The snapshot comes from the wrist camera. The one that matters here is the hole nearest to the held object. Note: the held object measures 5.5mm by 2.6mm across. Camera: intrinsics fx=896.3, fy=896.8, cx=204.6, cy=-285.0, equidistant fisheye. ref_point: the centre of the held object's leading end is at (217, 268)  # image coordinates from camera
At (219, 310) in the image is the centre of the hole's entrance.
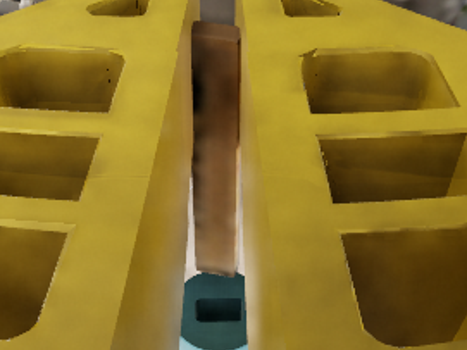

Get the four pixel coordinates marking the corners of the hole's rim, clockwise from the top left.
(194, 298), (243, 297), (243, 321), (194, 322)
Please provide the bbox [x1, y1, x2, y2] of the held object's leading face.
[194, 257, 239, 279]
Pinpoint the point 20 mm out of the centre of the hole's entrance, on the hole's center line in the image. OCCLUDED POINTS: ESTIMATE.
(219, 246)
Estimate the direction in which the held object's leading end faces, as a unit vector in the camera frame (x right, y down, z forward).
[0.01, 0.92, 0.39]
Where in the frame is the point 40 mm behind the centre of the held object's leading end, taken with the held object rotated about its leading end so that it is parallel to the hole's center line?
(216, 89)
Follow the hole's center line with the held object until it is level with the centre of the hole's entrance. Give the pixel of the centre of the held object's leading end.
(217, 297)
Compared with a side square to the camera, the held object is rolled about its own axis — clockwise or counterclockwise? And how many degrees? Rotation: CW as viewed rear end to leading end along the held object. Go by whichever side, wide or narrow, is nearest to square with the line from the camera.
clockwise, 13°
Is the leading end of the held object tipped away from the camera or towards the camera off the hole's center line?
towards
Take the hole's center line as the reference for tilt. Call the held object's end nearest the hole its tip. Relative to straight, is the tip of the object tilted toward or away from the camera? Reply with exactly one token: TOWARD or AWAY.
TOWARD
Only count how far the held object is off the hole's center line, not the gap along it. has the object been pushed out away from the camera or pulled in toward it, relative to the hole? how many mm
pushed out away from the camera, 2.1 mm
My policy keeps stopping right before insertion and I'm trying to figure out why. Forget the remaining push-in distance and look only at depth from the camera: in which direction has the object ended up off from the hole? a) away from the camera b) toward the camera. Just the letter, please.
a
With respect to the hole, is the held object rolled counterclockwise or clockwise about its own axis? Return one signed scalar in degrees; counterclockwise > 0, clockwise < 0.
-13
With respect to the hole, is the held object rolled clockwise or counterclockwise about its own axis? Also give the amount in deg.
clockwise, 13°
